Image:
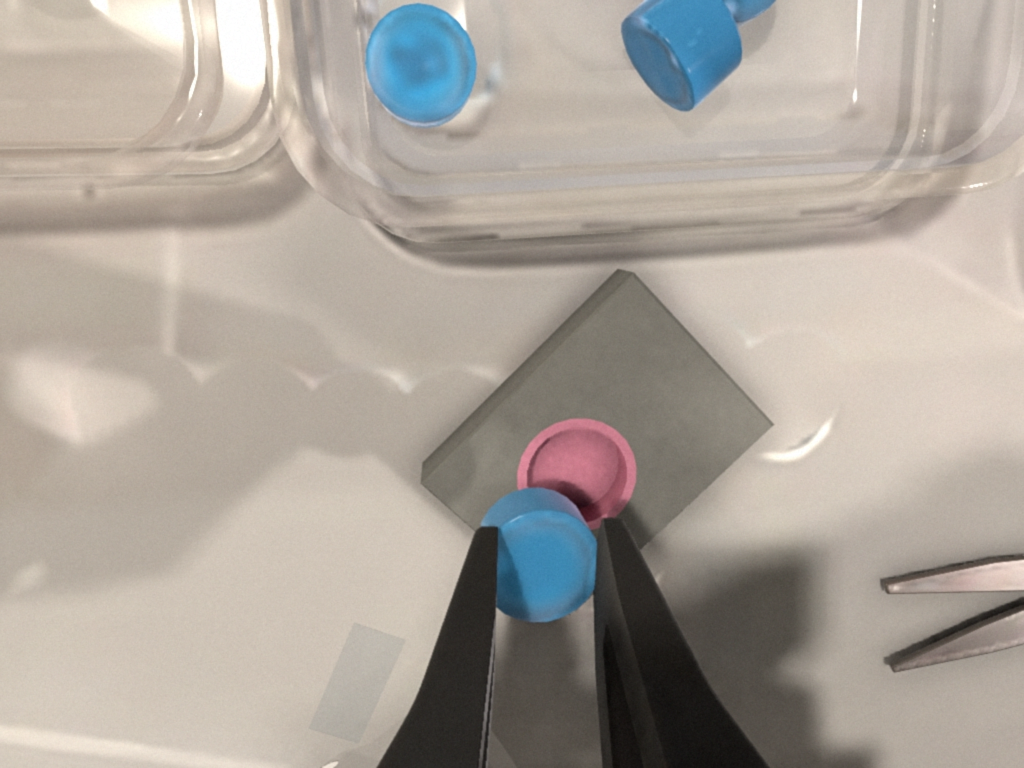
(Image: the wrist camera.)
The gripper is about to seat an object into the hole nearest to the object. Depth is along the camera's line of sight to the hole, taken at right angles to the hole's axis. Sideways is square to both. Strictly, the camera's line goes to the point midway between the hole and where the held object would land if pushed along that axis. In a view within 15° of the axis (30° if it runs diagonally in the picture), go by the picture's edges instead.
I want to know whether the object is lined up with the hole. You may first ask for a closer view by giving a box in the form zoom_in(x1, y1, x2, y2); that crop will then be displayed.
zoom_in(330, 320, 650, 640)
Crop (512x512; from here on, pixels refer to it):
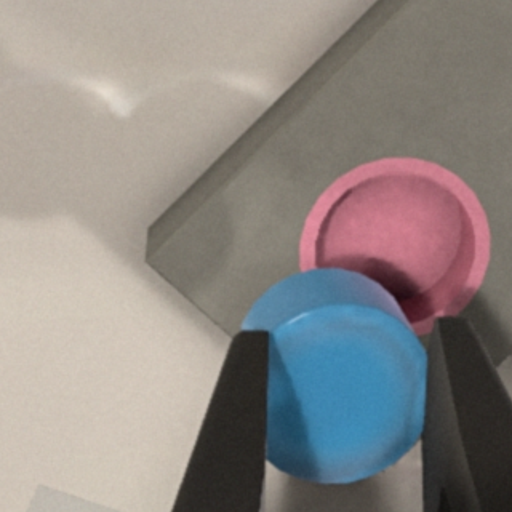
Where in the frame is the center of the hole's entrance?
(395, 250)
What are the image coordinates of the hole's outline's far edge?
(423, 320)
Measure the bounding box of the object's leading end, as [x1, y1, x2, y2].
[236, 265, 408, 428]
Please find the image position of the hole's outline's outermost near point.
(367, 178)
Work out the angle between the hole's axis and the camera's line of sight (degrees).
23.3°
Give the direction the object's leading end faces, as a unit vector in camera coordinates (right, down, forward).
[-0.11, -0.21, 0.97]
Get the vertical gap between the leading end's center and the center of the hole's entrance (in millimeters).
15.1 mm
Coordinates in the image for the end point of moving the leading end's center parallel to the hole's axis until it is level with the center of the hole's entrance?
(307, 294)
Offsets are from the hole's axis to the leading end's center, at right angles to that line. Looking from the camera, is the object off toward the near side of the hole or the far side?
Far side
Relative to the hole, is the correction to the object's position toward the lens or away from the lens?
Toward the lens
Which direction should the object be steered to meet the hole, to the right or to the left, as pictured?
It should be steered to the right.
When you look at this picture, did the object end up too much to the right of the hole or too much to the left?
left
